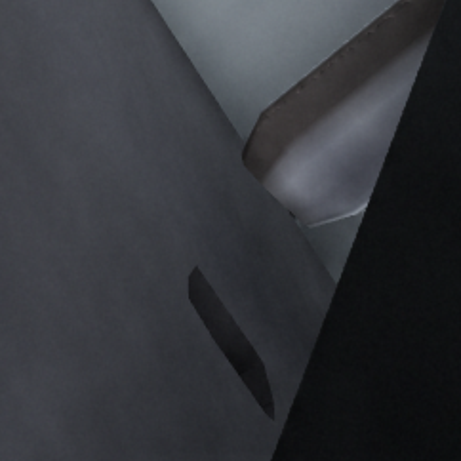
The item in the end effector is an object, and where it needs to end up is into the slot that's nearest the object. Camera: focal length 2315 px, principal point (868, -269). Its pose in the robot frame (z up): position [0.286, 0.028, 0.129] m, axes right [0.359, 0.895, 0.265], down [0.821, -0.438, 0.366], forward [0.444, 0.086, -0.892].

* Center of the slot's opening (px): (231, 340)
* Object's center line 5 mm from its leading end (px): (352, 121)
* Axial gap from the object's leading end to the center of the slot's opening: 6.2 mm
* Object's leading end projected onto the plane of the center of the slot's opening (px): (161, 240)

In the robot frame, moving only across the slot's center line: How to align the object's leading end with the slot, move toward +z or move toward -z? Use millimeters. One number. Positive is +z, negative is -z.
-0.3

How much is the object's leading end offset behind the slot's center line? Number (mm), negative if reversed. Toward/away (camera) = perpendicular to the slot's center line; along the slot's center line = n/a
-4.1

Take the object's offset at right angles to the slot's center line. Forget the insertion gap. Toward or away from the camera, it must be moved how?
Away from the camera

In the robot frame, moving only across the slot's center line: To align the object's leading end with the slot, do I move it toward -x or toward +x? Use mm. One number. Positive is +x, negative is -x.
7.4

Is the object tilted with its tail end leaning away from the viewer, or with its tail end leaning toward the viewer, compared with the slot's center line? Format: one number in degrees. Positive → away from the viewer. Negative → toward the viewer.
-2

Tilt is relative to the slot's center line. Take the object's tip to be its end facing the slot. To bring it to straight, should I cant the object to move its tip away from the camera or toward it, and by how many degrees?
Tip toward the camera, 2°

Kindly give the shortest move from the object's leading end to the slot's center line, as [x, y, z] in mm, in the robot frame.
[7.4, 0.0, -0.3]

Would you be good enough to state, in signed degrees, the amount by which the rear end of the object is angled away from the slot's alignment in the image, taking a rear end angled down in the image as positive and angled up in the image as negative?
-13°

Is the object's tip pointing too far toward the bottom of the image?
Yes

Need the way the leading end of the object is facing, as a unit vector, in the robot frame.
[0.21, -0.97, 0.08]

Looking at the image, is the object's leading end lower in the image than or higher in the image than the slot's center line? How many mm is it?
Higher, 6.2 mm

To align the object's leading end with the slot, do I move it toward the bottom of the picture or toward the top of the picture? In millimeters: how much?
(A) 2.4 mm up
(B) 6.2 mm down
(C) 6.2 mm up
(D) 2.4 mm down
B
